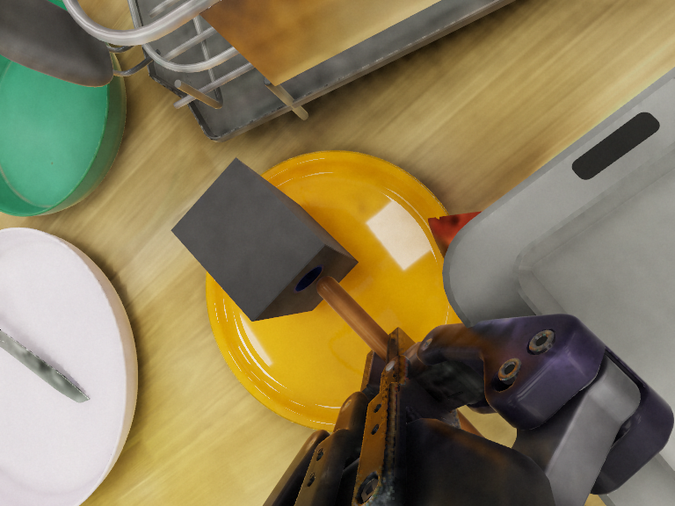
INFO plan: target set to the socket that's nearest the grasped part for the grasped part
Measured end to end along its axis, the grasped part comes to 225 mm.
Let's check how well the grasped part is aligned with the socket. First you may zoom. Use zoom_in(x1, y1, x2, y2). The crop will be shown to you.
zoom_in(290, 230, 400, 340)
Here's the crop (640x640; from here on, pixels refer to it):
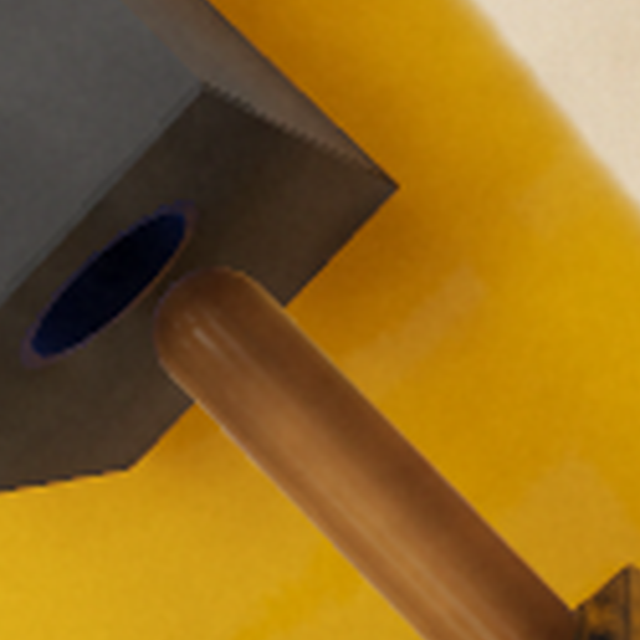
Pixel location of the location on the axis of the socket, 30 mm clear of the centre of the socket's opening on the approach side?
(377,558)
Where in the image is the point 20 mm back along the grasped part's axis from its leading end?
(342,462)
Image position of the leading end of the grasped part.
(172,285)
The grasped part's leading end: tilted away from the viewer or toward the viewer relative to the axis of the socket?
toward
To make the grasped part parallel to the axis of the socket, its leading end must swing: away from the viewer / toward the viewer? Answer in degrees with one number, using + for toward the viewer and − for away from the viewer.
-8
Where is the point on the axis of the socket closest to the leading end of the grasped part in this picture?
(131,306)
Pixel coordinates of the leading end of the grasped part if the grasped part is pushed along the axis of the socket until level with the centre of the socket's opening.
(152,265)
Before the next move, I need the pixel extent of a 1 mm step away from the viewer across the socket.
2.9
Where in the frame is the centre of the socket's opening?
(111,285)
